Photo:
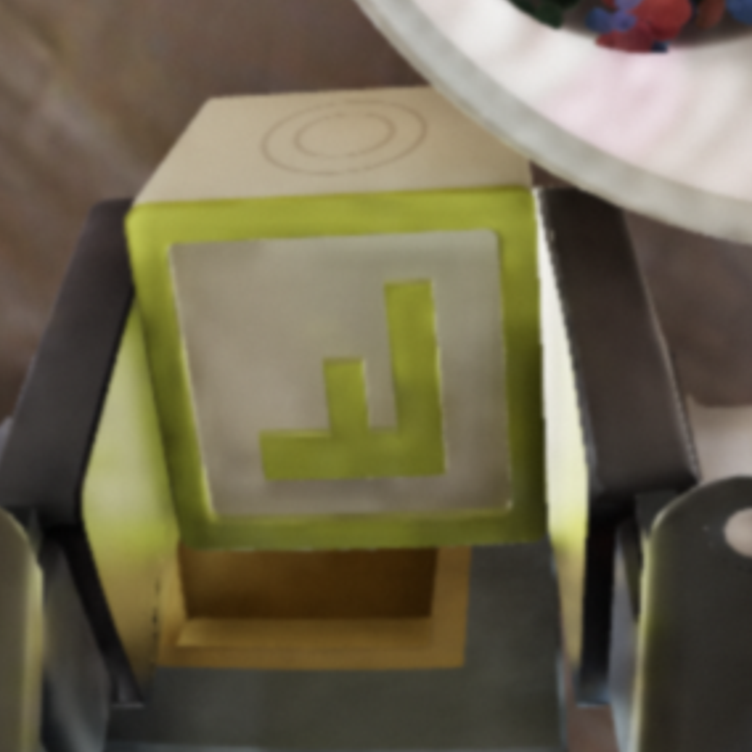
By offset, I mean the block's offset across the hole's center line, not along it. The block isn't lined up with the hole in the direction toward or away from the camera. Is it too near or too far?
Too near
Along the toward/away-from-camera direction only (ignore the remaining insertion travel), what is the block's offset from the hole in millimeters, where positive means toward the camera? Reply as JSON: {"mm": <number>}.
{"mm": 3.3}
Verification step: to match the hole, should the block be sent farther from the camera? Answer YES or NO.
YES
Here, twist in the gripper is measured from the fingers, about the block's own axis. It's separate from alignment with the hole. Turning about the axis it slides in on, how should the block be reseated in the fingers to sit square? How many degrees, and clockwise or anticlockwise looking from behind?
3 degrees anticlockwise
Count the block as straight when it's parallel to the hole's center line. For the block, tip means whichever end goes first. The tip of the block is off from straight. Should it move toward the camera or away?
toward
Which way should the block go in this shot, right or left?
It should go left.
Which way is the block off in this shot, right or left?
It's off to the right.
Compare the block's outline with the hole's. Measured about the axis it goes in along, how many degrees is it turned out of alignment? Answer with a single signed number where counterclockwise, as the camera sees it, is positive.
+2 degrees
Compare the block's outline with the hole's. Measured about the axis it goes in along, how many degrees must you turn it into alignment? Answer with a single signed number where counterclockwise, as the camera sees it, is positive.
-2 degrees
